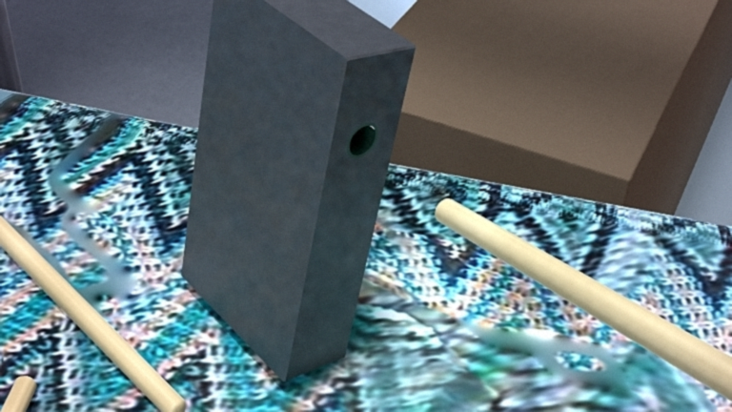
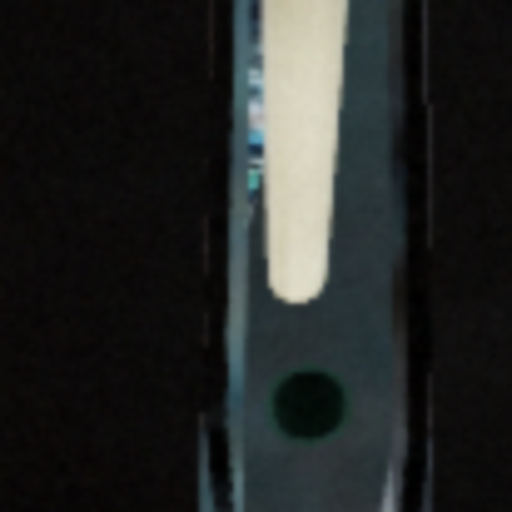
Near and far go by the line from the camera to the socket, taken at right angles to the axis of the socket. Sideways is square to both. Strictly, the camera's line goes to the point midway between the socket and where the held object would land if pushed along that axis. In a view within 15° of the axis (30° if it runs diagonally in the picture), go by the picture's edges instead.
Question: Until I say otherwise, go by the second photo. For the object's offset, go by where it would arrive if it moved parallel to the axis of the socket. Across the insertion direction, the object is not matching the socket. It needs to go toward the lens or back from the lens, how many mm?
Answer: Toward the lens, 2.1 mm.

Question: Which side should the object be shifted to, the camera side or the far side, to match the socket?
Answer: The camera side, 2.1 mm.

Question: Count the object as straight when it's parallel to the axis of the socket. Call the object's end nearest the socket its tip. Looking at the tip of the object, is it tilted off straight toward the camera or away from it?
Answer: Away

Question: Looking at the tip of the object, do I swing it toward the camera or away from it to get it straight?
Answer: Toward

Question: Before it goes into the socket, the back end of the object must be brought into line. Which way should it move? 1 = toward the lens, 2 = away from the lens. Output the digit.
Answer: 2

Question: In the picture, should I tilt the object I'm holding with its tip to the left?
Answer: No
